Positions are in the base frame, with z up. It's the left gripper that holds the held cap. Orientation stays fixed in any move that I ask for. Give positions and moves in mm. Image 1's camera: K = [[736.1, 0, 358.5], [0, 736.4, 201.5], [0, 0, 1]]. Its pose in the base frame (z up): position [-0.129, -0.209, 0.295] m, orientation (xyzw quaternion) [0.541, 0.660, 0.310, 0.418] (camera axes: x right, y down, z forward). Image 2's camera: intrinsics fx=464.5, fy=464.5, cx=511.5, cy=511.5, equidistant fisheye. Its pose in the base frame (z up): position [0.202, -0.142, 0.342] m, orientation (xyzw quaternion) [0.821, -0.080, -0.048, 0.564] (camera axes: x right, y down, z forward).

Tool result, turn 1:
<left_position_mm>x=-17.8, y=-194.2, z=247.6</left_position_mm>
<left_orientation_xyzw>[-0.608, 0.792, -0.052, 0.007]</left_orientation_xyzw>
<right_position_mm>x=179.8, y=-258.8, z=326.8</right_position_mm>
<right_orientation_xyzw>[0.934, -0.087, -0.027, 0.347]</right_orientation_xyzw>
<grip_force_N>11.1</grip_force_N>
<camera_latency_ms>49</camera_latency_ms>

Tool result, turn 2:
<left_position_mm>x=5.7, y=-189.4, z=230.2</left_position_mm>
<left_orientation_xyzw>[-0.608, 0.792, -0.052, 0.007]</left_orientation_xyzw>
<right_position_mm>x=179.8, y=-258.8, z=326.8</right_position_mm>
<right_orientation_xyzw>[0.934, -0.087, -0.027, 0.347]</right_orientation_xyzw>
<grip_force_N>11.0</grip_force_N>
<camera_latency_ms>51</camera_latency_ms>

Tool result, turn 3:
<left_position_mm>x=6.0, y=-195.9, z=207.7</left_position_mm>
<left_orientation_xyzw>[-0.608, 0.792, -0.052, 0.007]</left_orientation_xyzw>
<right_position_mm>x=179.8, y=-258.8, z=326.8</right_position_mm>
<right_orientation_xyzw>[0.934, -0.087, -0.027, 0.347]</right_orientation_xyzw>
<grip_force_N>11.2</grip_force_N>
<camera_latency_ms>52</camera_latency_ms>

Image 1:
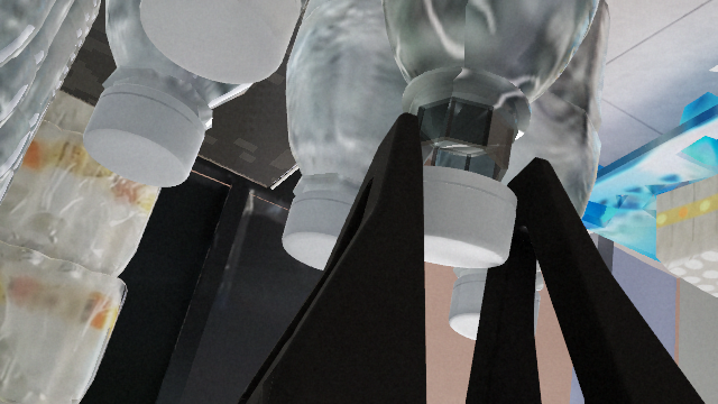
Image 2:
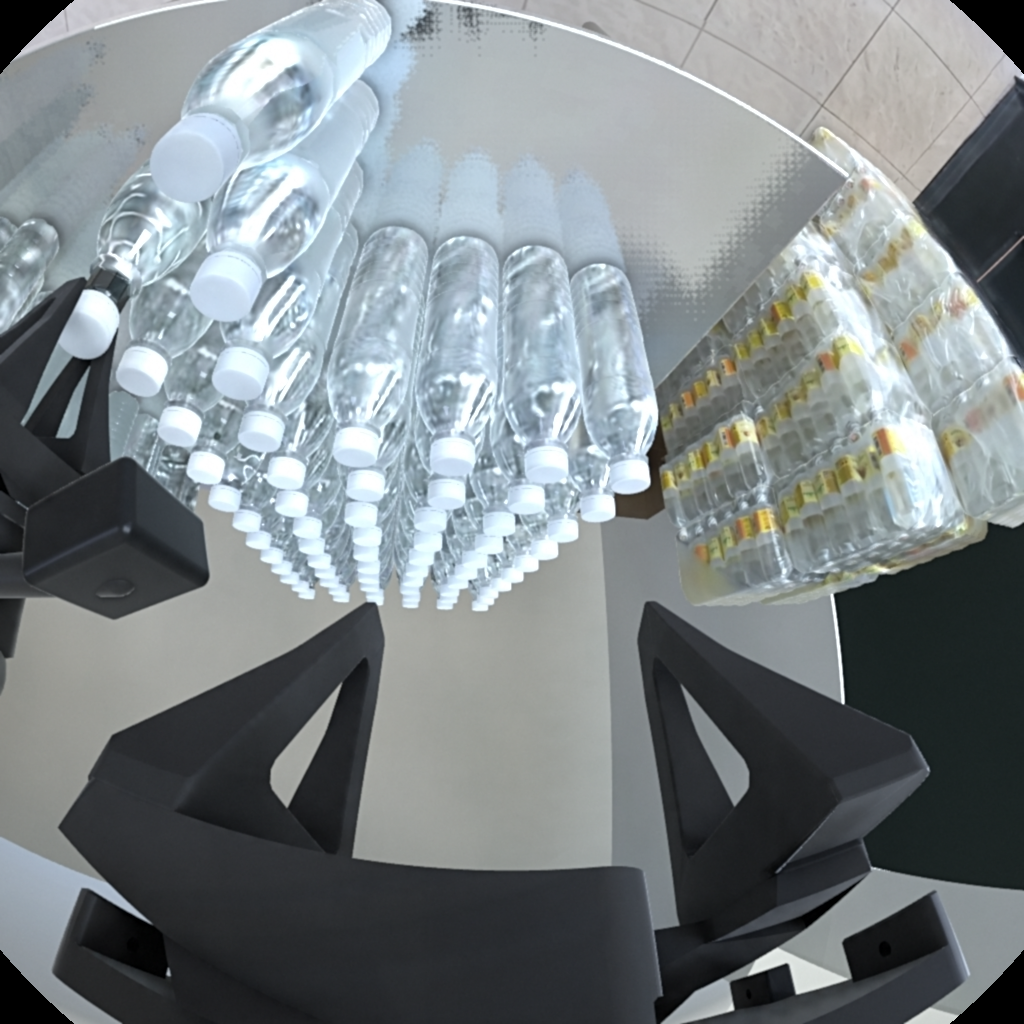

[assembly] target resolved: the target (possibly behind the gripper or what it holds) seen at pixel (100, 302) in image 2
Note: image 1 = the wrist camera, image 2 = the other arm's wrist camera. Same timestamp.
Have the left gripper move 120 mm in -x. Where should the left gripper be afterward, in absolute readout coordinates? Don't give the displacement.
x=-114.0, y=-195.9, z=207.7
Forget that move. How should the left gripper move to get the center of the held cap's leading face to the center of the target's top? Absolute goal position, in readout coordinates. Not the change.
x=7.6, y=-195.8, z=201.1
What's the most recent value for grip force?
11.2 N
